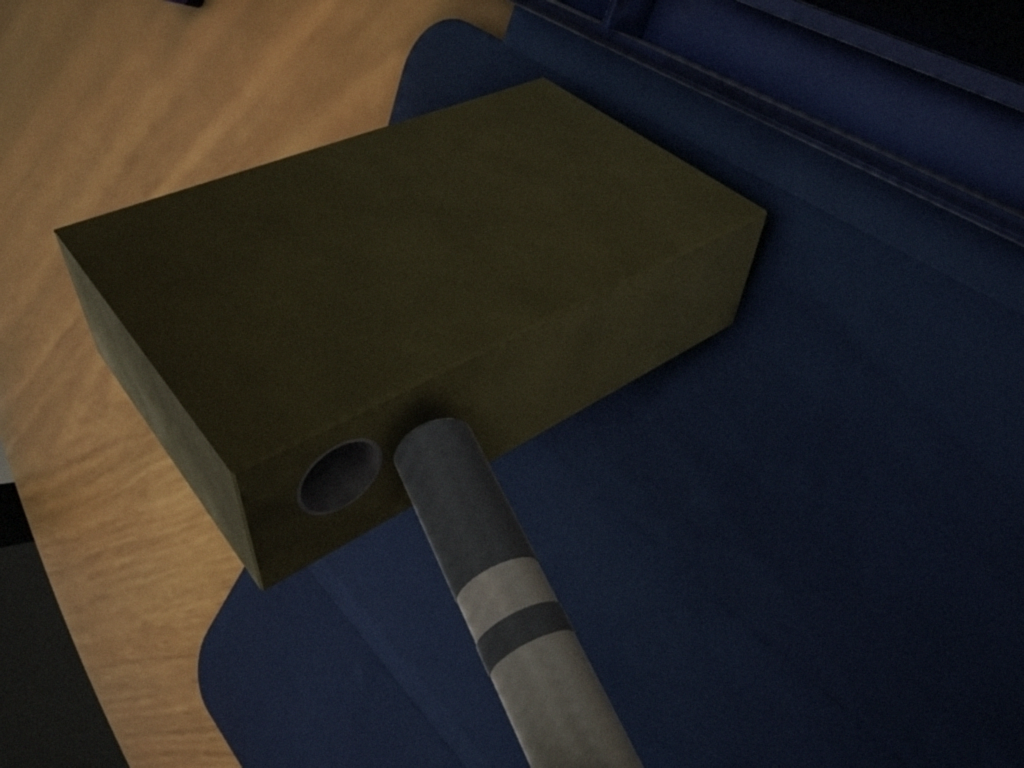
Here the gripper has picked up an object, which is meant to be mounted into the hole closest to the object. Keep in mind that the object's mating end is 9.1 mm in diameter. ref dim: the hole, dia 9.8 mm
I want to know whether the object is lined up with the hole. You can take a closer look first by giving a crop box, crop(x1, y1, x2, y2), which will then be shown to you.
crop(250, 220, 680, 650)
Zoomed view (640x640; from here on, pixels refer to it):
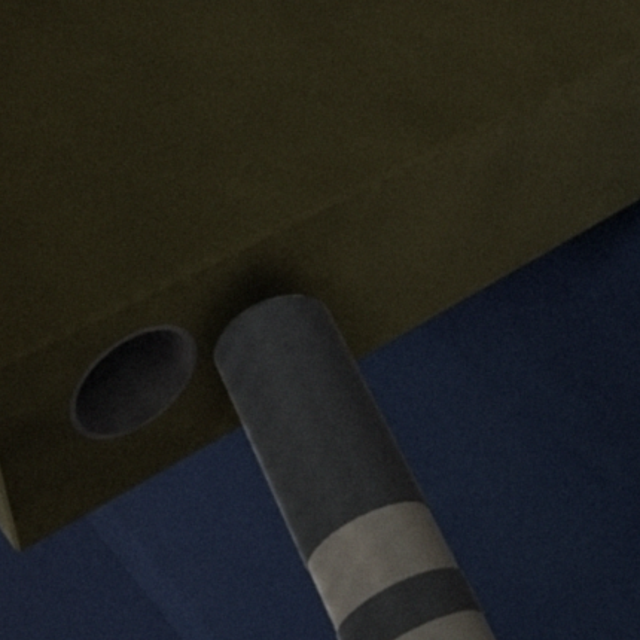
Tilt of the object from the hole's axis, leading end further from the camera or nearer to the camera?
Nearer
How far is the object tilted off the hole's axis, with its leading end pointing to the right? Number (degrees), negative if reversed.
15
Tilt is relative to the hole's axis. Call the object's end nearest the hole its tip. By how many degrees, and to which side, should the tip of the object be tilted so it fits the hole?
15° to the left
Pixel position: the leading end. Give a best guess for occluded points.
(268, 329)
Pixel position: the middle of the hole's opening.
(135, 383)
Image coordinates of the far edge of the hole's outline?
(161, 408)
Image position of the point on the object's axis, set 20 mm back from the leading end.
(381, 564)
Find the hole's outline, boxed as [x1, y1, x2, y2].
[75, 330, 191, 434]
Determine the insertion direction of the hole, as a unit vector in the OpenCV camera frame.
[-0.63, -0.57, 0.53]
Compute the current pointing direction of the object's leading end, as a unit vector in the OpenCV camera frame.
[-0.42, -0.74, 0.53]
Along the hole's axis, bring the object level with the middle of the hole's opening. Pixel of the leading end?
(242, 301)
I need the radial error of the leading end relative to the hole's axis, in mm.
9.9 mm
